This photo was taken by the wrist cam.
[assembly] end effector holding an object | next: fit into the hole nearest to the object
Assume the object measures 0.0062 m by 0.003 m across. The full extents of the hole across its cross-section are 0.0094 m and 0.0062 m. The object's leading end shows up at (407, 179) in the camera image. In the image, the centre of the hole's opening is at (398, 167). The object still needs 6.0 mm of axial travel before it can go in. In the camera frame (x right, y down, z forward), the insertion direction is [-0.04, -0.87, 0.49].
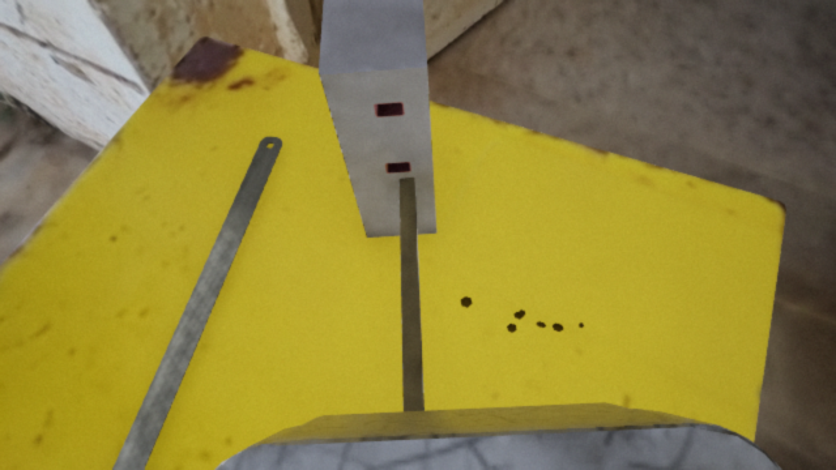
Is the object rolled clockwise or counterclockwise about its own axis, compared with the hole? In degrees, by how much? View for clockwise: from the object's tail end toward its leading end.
Can't tell exactly from this view: somewhere between 22.0° clockwise and 11.0° counterclockwise. A closer look or another angle would help.
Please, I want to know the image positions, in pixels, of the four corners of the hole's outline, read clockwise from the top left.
(385, 163), (409, 162), (410, 171), (387, 173)
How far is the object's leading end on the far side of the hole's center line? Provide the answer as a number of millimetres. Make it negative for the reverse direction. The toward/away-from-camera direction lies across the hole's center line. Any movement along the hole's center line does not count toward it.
0.0
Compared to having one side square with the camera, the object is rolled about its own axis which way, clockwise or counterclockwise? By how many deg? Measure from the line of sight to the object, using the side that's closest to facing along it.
Unclear from this view: probably between 17.0° clockwise and 16.0° counterclockwise. I'd look again from closer, or from another side.
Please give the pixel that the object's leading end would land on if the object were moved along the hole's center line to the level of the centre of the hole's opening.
(406, 167)
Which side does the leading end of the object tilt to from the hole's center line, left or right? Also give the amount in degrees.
0.5° right
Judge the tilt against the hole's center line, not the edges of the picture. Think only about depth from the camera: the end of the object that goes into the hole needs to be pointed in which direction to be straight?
Toward the camera
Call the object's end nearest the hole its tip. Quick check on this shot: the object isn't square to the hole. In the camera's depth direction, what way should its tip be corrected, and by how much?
Toward the camera, 4.7°
